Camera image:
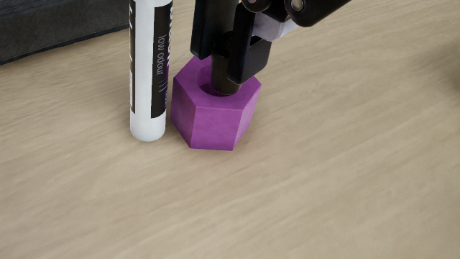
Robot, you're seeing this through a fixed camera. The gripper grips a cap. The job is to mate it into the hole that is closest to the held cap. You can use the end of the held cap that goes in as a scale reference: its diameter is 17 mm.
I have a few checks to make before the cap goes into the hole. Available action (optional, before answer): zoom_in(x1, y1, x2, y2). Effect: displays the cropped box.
zoom_in(170, 30, 270, 130)
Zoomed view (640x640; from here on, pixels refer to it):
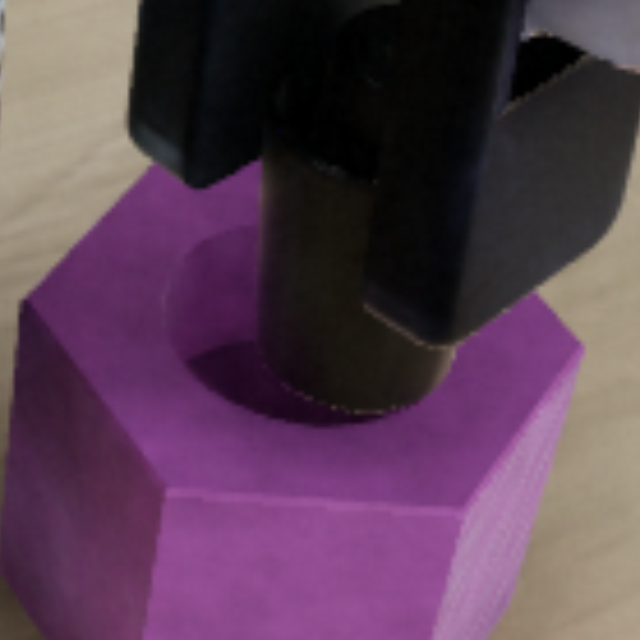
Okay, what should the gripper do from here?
Shift the cap 4 mm to the left and 7 mm away from the viewer. Then guide it straight in.
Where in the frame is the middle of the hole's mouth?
[308, 320]
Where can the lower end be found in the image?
[352, 341]
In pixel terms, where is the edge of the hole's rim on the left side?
[162, 290]
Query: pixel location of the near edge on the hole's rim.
[286, 422]
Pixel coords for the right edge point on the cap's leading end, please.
[453, 361]
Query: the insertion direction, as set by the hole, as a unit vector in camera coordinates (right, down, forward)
[-0.16, 0.64, 0.75]
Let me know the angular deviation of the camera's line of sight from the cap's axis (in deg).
46.5°
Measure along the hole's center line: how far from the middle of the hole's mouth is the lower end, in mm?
5 mm
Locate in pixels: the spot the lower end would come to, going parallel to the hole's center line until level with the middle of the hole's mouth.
[342, 390]
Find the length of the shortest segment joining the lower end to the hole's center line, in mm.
8 mm
